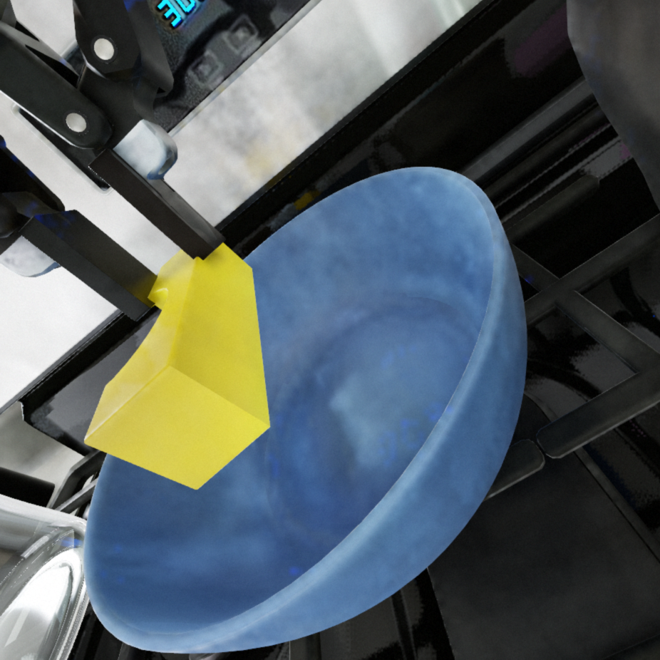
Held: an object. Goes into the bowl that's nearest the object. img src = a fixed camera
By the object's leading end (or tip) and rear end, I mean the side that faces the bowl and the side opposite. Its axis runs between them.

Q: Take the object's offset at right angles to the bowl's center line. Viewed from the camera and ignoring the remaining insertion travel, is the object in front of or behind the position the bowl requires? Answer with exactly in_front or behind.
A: in_front
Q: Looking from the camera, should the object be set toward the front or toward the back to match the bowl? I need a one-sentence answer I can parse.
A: It should be set toward the back.
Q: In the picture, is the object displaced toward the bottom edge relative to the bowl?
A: Yes
